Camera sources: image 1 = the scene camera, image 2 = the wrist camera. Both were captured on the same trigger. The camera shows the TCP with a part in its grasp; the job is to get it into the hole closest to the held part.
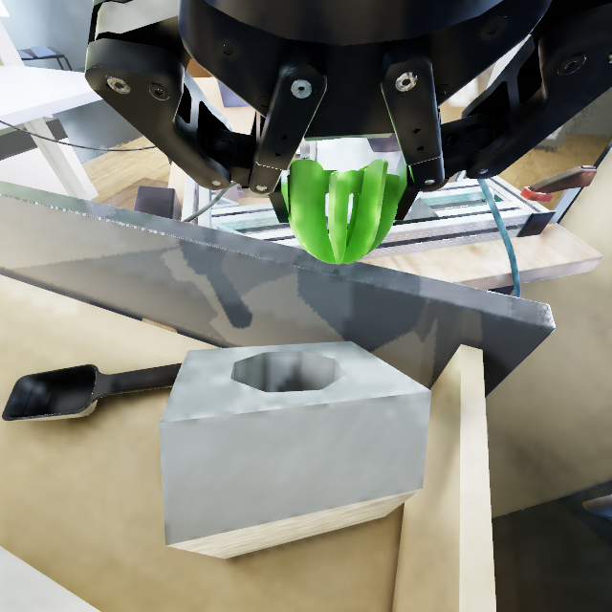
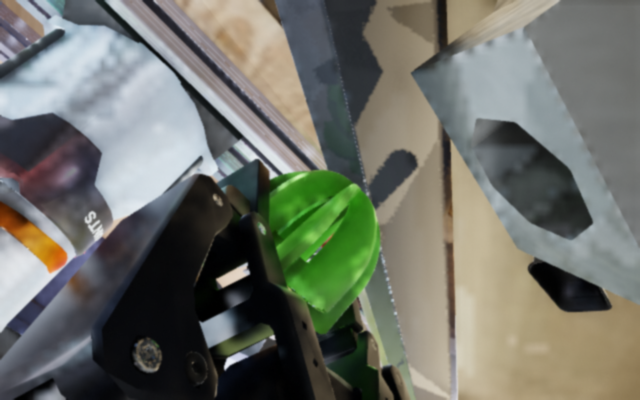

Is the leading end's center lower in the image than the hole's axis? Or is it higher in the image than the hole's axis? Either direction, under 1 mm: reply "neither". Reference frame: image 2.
Higher
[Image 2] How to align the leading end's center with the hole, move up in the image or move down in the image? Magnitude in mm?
Down, 35.1 mm
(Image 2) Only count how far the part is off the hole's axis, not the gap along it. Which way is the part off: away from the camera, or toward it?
away
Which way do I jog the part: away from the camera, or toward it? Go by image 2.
toward
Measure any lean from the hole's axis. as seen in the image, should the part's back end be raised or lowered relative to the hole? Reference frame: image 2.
it should be raised.
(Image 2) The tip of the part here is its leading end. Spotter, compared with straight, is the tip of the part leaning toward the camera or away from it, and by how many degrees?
Away from the camera, 11°
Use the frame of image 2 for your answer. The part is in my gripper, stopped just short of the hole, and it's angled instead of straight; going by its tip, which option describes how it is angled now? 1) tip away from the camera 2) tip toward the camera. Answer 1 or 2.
1
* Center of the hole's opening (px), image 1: [288, 367]
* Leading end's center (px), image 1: [337, 263]
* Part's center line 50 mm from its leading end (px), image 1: [342, 166]
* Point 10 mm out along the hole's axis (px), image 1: [288, 349]
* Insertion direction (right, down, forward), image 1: [-0.02, 0.99, 0.15]
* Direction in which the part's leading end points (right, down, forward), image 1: [-0.01, 0.93, 0.38]
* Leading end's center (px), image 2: [359, 190]
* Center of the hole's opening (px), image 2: [523, 178]
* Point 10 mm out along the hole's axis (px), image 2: [503, 193]
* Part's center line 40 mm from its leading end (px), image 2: [289, 258]
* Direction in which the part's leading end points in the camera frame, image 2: [0.71, -0.67, 0.22]
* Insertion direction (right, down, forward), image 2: [0.81, -0.59, 0.01]
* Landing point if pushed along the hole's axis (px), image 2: [464, 114]
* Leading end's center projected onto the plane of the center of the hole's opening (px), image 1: [333, 354]
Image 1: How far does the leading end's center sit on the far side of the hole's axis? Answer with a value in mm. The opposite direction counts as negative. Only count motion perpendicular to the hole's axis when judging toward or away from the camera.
+24.6
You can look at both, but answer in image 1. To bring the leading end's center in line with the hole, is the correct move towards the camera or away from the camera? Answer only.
Towards
